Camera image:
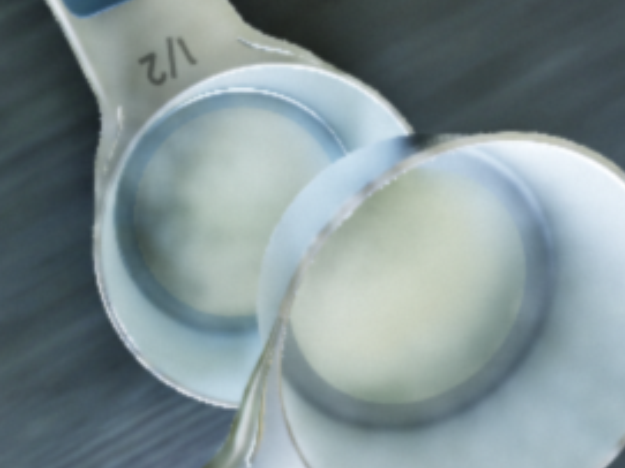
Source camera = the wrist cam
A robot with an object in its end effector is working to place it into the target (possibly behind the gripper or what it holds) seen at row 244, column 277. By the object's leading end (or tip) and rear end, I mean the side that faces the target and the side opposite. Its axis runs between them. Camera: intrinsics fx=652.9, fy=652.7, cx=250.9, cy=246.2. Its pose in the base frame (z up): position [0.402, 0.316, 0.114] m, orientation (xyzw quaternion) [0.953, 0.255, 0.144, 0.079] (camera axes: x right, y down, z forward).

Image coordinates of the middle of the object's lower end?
[408, 289]
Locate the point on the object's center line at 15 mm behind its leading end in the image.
[448, 323]
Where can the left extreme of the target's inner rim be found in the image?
[100, 254]
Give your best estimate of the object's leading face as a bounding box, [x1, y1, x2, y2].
[256, 133, 551, 428]
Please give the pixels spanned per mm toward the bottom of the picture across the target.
4.8
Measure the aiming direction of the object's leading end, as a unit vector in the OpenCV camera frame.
[-0.17, -0.27, 0.95]
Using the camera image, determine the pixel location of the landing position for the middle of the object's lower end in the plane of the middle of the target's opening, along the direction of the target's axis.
[351, 254]
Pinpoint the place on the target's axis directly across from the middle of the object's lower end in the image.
[320, 279]
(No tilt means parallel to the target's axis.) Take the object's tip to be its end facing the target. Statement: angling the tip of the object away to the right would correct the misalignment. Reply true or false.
false
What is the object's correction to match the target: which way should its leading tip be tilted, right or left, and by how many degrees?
Left, 4 degrees
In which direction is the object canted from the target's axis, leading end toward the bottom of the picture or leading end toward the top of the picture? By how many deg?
2° up
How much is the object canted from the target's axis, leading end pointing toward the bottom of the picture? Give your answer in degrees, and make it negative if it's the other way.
-2
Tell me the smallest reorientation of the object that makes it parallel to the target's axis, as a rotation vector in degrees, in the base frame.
[-4, 2, 0]
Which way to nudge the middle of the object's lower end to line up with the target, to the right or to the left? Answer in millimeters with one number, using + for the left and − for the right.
+16.0
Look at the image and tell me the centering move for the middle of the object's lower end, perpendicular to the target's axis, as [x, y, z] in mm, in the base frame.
[-15.2, -5.9, 0.0]
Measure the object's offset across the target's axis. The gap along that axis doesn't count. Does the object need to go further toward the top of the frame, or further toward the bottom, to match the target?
Further toward the top
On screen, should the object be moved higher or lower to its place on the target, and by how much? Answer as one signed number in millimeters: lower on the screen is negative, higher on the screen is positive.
+2.9 mm
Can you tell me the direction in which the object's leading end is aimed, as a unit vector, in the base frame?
[0.04, 0.07, -1.00]
